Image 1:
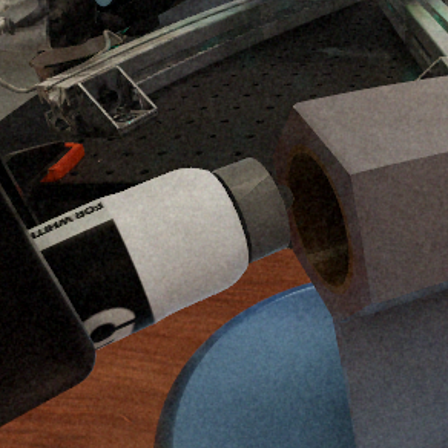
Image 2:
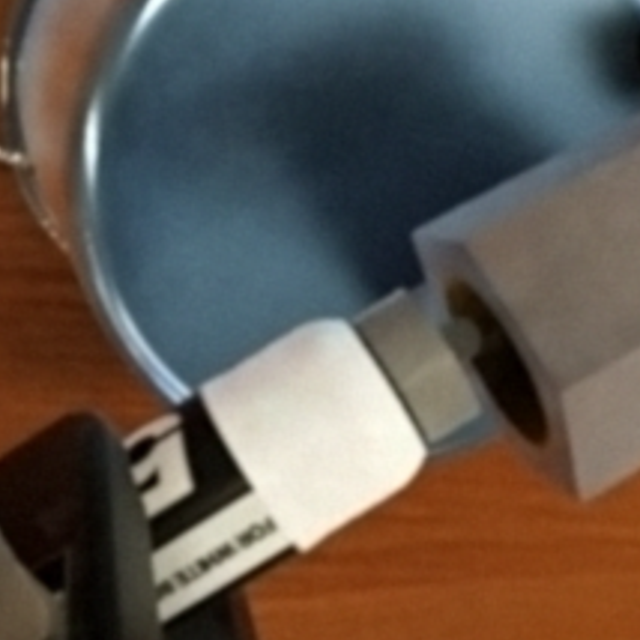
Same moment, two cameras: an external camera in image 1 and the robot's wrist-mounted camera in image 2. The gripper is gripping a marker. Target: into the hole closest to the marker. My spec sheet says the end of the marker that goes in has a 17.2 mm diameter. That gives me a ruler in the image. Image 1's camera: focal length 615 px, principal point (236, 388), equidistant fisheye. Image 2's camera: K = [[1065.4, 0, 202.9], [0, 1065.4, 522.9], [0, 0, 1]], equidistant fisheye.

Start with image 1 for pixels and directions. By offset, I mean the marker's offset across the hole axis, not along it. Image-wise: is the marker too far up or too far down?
Too far up

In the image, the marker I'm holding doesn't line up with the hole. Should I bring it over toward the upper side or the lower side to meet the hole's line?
lower

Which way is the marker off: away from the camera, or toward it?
away

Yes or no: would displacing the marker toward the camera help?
Yes

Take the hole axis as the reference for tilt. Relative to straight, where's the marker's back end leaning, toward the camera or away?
It's leaning toward the camera.

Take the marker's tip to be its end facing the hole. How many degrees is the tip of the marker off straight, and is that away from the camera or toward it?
3.0°, away from the camera

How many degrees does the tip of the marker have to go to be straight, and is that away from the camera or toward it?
3.0°, toward the camera

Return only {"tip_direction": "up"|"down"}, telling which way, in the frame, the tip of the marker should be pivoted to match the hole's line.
{"tip_direction": "down"}

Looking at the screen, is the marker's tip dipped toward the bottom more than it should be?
No

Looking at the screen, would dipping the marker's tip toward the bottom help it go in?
Yes
